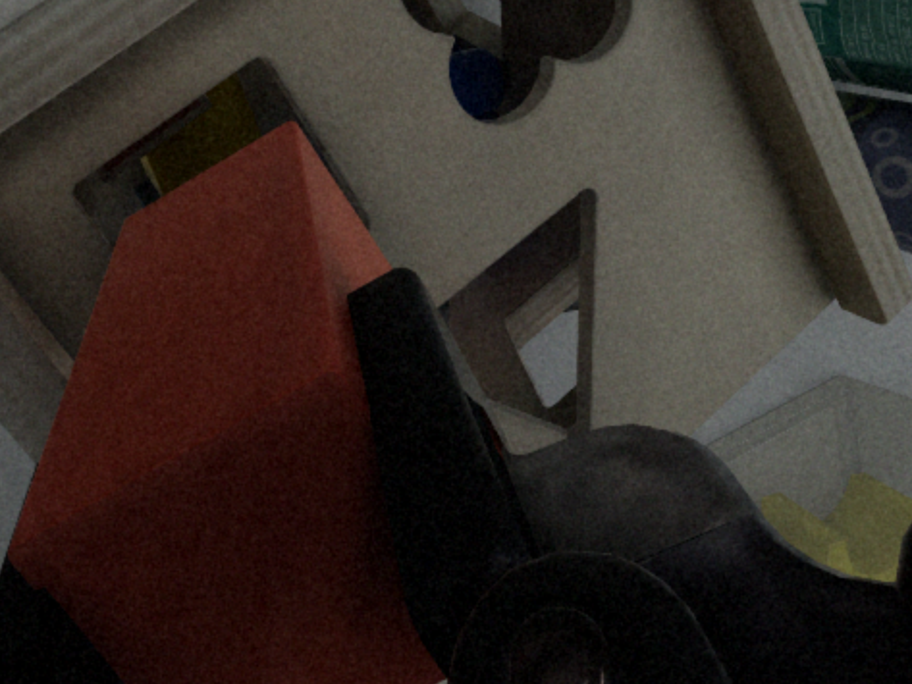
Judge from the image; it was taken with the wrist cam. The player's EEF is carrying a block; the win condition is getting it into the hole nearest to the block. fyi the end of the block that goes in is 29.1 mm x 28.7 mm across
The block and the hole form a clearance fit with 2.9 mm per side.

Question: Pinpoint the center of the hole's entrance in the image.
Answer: (230, 210)

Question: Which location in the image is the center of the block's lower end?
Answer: (261, 246)

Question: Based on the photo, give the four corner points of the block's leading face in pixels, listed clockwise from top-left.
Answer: (121, 219), (292, 114), (397, 273), (232, 370)

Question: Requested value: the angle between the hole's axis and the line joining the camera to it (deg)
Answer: 22.9

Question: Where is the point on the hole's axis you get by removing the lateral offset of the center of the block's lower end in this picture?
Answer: (245, 226)

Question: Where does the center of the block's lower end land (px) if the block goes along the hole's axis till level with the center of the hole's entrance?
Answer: (246, 230)

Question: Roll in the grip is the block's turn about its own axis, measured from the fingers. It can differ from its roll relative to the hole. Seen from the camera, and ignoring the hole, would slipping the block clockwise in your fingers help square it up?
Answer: Yes

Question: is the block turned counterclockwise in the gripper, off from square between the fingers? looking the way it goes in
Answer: yes

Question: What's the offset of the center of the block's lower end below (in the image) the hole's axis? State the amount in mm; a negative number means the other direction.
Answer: 3.3

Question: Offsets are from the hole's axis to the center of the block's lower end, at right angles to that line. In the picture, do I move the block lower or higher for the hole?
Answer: Move it higher in the picture.

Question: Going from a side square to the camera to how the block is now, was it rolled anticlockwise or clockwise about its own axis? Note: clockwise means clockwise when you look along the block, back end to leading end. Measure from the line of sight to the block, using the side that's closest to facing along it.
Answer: Anticlockwise

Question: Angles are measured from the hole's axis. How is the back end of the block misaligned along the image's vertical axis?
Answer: Tilted down

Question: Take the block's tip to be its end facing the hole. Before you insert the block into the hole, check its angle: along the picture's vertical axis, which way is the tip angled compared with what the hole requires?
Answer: Up

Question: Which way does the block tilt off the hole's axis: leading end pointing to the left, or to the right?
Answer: Right

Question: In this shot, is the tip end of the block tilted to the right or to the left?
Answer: It's tilted to the right.

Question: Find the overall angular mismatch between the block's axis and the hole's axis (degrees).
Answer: 17.8
